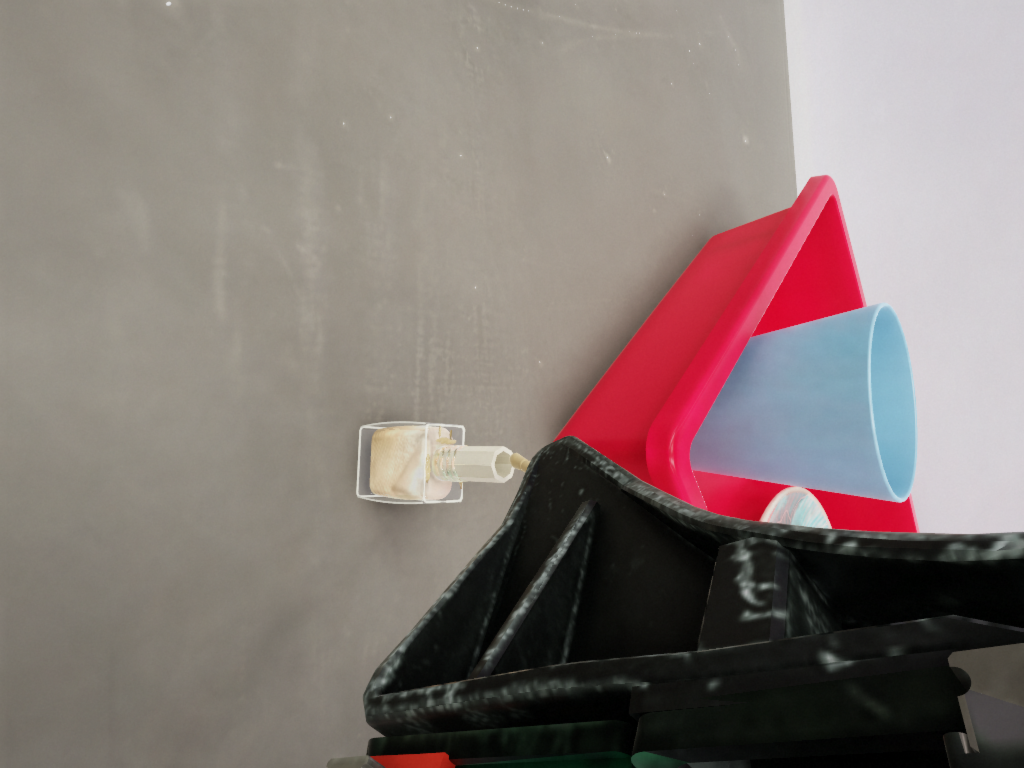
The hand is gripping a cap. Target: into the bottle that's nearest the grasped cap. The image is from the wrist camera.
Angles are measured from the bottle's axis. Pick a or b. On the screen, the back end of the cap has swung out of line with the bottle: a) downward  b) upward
a
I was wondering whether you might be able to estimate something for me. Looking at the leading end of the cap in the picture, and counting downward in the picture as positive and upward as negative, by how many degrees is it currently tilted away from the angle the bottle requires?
-12.5°
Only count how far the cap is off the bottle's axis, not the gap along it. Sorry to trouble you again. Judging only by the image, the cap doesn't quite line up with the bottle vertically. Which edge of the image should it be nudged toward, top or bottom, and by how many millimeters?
Bottom, 2.0 mm
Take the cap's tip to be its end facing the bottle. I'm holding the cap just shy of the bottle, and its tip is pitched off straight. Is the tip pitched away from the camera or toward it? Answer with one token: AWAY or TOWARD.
AWAY
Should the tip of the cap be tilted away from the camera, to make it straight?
No
